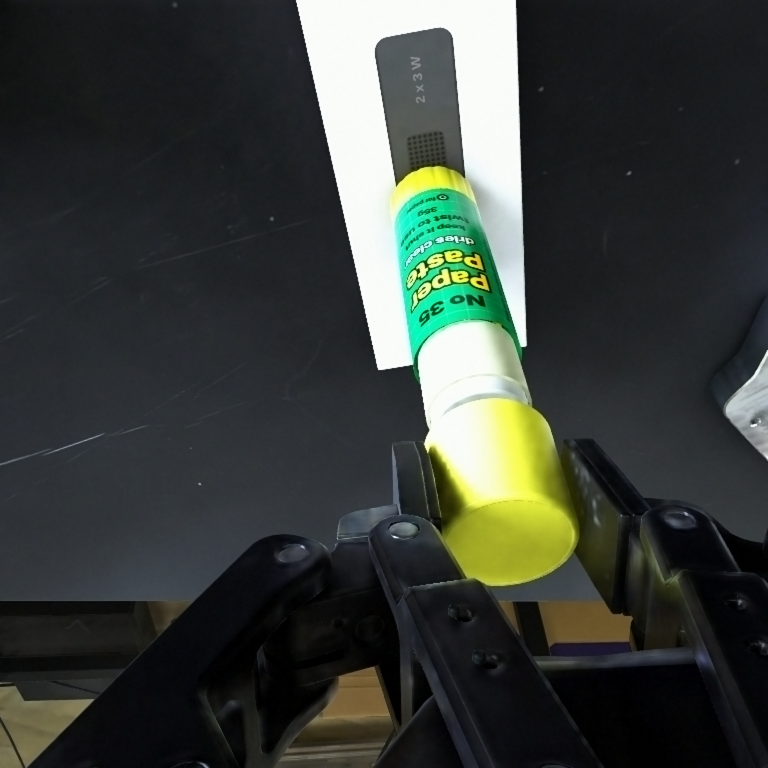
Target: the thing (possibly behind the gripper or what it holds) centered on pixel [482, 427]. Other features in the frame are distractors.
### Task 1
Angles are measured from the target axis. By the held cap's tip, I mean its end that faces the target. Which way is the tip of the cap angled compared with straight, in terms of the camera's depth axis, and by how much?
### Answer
Away from the camera, 4°

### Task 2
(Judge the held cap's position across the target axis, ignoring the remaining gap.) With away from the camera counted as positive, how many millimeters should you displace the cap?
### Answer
3.0 mm

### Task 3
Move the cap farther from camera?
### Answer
Yes

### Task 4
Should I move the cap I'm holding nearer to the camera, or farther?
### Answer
I should move it farther.
